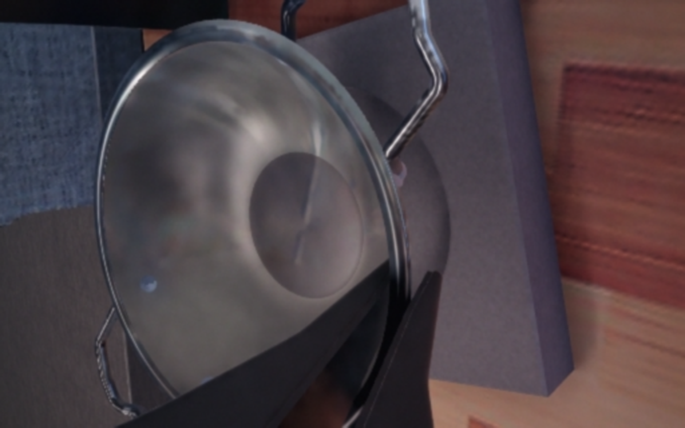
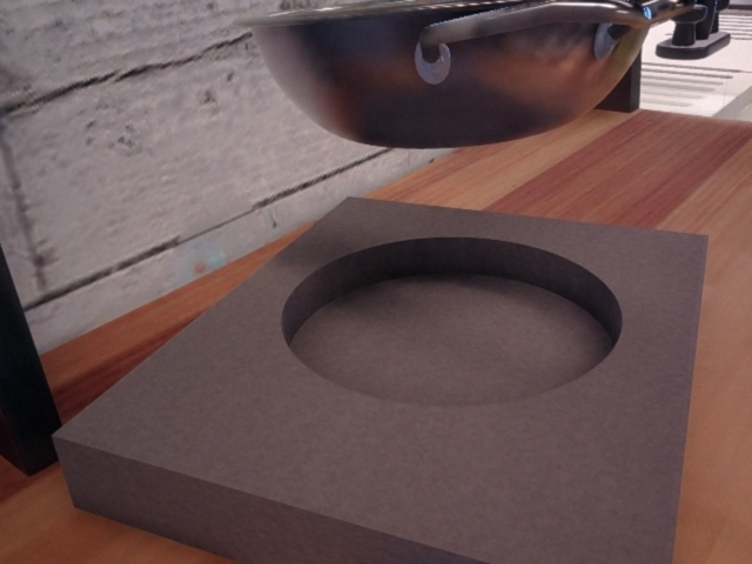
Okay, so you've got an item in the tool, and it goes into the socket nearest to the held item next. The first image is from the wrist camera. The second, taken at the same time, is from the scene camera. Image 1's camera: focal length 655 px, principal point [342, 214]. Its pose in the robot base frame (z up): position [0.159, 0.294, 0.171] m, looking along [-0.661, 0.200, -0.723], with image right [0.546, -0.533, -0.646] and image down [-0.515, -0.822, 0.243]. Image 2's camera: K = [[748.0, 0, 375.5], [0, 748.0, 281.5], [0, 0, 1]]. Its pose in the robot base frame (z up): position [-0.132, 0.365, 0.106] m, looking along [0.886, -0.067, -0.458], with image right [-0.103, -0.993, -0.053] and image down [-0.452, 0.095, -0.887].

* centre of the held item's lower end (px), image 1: [304, 224]
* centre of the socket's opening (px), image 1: [343, 211]
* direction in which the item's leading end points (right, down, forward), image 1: [0.60, -0.17, 0.78]
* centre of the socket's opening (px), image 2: [447, 304]
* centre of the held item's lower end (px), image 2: [454, 130]
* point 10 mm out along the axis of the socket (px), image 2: [447, 267]
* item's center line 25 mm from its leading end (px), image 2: [449, 20]
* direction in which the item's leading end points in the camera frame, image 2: [0.09, 0.93, 0.36]
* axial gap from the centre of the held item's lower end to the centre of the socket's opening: 3.65 cm
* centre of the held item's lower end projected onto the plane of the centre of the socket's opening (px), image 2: [455, 267]
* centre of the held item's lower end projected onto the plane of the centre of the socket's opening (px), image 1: [388, 193]
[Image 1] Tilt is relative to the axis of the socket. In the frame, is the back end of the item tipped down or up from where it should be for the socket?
up
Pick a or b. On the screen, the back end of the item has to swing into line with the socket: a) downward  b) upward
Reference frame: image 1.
a
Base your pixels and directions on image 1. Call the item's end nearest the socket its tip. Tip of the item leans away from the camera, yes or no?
Yes
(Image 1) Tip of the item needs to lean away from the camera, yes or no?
No
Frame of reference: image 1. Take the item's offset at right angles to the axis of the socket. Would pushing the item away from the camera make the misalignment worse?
No
